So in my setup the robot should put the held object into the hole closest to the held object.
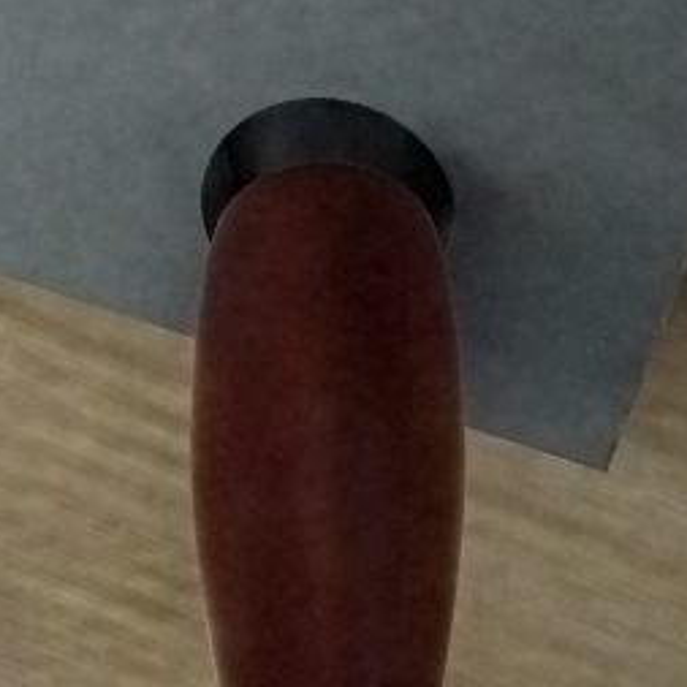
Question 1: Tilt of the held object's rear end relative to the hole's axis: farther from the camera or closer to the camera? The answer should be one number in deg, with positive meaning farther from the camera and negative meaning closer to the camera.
13
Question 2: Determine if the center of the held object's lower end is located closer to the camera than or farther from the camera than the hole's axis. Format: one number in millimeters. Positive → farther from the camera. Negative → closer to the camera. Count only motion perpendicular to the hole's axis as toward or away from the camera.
-0.5
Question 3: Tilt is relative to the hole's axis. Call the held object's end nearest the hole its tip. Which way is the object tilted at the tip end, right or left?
Left
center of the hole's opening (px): (327, 211)
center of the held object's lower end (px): (325, 236)
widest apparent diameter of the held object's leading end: 226 px
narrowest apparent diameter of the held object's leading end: 158 px
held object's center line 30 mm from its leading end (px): (329, 587)
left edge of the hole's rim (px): (202, 180)
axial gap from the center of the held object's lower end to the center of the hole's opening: 4.1 mm
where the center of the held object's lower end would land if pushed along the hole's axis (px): (332, 206)
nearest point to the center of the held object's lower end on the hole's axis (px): (320, 241)
